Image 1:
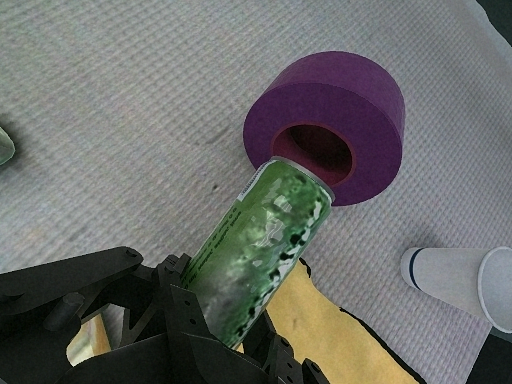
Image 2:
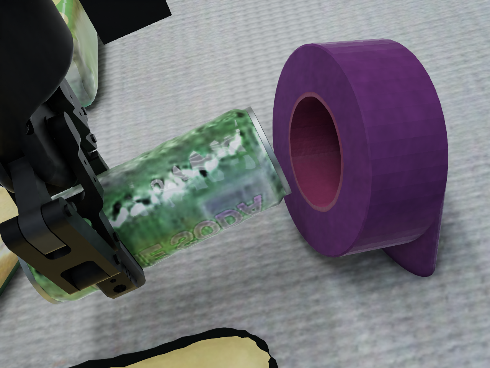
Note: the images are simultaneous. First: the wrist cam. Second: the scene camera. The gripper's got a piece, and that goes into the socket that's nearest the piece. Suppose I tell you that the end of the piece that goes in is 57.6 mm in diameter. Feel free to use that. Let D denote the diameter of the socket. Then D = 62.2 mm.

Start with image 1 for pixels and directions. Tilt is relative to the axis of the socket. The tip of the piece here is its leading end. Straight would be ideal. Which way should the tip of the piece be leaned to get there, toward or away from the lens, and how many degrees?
Away from the lens, 24.9°

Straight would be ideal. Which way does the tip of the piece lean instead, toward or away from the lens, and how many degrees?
Toward the lens, 24.9°

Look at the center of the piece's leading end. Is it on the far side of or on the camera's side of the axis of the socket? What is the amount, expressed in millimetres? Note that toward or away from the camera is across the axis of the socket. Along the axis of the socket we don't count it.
Camera's side, 5.2 mm

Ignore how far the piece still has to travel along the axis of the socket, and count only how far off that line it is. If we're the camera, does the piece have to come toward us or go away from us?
away from us

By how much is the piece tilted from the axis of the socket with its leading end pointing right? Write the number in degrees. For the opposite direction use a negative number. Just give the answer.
11.0

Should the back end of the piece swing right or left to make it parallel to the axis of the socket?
Right

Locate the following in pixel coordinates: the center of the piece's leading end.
(301, 179)

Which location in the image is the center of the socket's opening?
(309, 159)

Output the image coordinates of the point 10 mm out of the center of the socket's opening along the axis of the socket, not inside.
(305, 168)

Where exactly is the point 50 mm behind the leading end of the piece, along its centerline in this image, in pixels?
(259, 238)

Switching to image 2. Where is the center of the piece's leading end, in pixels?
(271, 149)

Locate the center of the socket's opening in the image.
(313, 152)

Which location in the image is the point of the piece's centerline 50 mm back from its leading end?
(188, 189)

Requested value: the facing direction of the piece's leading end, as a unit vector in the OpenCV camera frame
[0.90, -0.43, -0.04]

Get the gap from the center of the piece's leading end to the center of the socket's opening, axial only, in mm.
26.0 mm

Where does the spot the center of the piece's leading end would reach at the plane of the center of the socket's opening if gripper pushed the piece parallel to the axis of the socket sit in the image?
(314, 143)

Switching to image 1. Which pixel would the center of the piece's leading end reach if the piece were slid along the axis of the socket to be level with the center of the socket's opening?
(312, 155)

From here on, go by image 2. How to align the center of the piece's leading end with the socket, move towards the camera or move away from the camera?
Away

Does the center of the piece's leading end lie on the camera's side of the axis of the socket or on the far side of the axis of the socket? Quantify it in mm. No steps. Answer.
Camera's side, 2.5 mm
